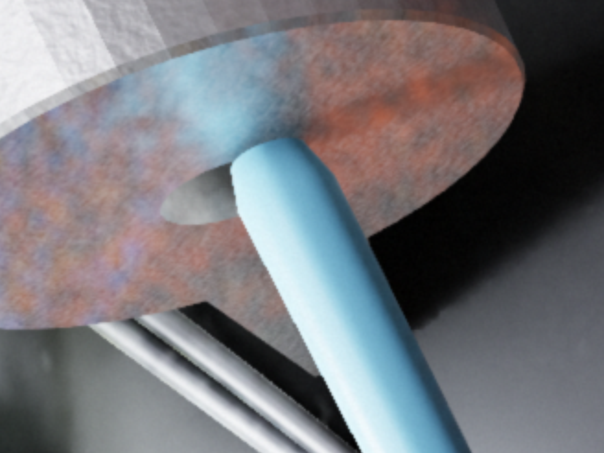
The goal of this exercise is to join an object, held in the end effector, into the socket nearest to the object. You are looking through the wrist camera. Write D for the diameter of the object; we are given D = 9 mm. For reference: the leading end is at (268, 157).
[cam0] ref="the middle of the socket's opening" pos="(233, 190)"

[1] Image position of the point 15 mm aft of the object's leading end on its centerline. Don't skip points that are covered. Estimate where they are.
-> (346, 312)

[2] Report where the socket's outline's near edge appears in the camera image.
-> (219, 165)

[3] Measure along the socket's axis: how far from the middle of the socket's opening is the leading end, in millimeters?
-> 0.9 mm

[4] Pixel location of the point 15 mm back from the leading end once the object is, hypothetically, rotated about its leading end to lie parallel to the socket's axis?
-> (344, 313)

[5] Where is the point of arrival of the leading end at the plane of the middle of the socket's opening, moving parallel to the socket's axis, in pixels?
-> (263, 147)

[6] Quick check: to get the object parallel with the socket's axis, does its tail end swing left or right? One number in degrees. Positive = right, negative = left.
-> -0.8

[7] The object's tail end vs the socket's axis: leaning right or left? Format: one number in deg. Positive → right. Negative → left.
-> +0.8

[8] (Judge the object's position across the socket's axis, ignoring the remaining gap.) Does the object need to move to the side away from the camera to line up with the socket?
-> Yes

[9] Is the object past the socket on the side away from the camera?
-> No
